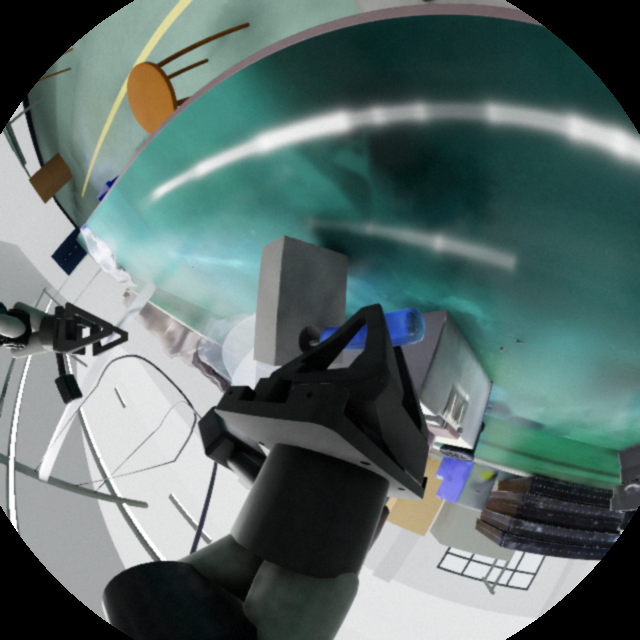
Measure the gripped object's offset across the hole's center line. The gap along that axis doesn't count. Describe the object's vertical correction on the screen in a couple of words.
Move it up
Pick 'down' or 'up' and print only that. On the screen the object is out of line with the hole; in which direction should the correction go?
up
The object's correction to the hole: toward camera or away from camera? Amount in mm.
Away from camera, 1.9 mm.
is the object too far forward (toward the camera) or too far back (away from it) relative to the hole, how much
too far forward, 1.9 mm
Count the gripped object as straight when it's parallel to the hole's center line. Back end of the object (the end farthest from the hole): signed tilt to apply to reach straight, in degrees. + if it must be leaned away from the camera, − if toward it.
-10°
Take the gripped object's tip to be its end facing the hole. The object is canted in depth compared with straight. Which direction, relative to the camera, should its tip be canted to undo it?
Away from the camera
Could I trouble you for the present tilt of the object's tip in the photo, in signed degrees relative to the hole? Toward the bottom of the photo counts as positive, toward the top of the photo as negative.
+11°
